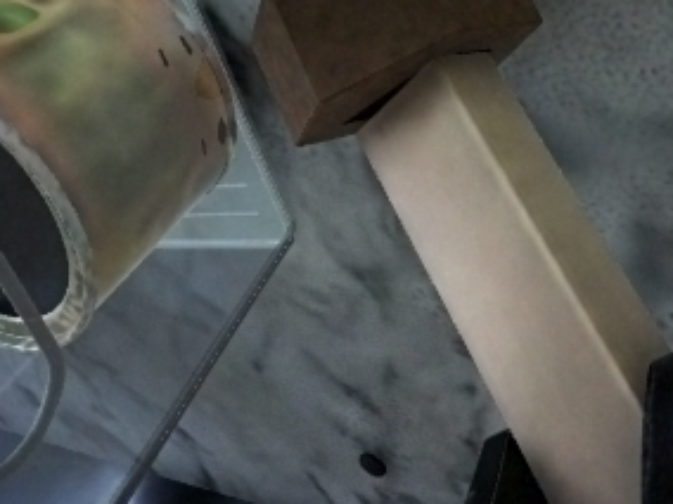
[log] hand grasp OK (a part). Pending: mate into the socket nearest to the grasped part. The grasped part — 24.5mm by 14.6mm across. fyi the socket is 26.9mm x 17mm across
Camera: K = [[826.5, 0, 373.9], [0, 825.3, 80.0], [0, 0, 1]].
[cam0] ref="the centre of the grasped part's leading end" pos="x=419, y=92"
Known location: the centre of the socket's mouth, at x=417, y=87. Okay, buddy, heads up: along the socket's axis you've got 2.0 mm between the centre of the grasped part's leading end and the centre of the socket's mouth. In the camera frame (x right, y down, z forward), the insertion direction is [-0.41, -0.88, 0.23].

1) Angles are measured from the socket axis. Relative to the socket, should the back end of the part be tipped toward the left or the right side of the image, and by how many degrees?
Toward the left side, 3.6 degrees

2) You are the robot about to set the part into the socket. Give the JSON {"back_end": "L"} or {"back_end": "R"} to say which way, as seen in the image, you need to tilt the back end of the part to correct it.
{"back_end": "L"}

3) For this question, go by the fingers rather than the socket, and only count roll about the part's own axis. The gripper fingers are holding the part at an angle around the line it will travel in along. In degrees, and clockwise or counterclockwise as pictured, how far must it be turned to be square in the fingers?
12.2 degrees, clockwise

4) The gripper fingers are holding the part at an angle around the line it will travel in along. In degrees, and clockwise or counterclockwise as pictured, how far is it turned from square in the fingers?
12.2 degrees, counterclockwise

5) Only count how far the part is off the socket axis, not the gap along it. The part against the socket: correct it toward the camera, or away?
away

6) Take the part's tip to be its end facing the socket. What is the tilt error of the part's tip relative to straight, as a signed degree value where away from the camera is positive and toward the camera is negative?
+7.4°

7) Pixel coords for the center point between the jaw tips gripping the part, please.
x=622, y=437

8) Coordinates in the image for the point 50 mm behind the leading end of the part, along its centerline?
x=569, y=355

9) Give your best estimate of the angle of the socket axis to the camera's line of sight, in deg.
78.4°

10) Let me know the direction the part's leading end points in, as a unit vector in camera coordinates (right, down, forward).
[-0.45, -0.82, 0.36]

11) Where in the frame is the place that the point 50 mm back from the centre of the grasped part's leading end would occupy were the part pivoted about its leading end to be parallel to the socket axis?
x=549, y=361

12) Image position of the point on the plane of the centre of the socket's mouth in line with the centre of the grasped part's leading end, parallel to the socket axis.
x=415, y=83
